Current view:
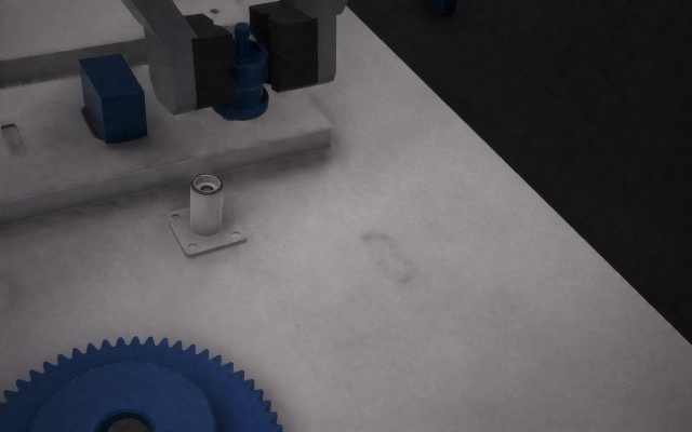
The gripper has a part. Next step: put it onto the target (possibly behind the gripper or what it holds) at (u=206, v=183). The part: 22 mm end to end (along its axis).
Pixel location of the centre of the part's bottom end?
(239, 104)
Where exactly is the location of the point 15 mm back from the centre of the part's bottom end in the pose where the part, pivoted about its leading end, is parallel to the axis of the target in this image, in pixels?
(241, 52)
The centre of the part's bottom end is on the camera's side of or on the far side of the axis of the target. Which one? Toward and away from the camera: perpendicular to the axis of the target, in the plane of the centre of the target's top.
Far side
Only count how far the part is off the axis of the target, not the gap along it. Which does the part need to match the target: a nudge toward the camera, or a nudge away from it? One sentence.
It needs a nudge toward the camera.
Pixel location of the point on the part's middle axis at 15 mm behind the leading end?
(241, 52)
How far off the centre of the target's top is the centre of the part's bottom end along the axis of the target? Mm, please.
20.8 mm
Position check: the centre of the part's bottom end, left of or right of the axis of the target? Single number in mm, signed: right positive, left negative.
7.5
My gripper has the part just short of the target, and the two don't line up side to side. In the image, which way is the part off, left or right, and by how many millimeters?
Right, 7.5 mm
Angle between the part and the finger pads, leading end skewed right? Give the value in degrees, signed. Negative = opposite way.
-0.1
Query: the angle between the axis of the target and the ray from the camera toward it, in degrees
49.1
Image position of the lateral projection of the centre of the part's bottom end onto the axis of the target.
(207, 118)
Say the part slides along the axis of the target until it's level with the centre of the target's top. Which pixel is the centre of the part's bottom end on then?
(236, 168)
